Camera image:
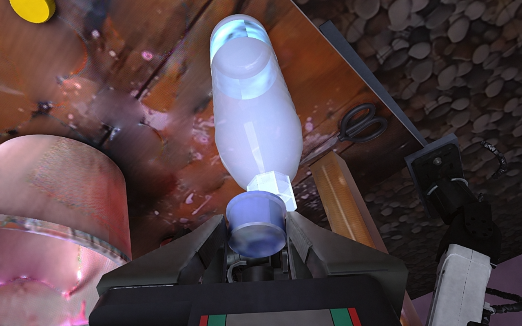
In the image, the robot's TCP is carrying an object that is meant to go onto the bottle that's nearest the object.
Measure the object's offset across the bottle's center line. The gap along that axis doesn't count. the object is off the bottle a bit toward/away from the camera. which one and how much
toward, 3.8 mm
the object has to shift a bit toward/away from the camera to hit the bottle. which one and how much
away, 3.8 mm
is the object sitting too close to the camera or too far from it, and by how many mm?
too close to the camera, 3.8 mm
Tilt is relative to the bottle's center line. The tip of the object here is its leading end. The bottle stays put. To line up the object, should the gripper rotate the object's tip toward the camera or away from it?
Rotate the tip 4.7° toward the camera.
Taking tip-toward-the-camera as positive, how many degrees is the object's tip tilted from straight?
-4.7 degrees
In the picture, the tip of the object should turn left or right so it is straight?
left
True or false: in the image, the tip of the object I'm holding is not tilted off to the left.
True
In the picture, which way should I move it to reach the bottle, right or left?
right
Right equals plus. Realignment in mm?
9.8 mm
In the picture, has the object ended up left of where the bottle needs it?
Yes
